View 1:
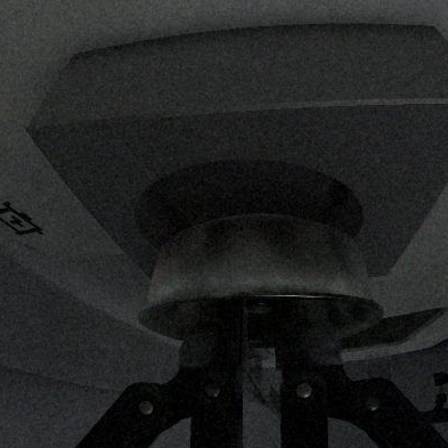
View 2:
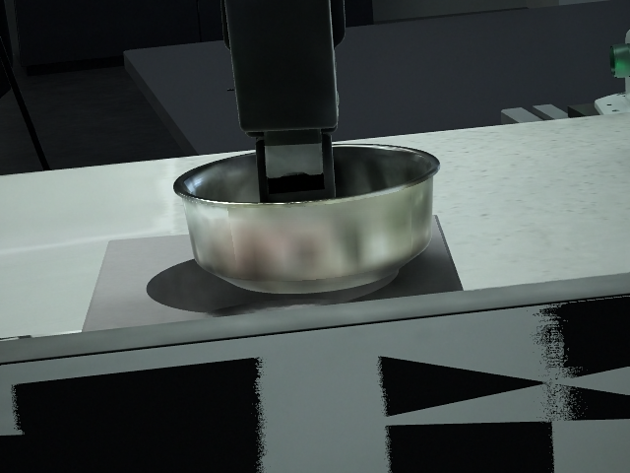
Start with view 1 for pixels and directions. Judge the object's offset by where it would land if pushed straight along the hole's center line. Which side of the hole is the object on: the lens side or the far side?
the far side

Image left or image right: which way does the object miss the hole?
Image right
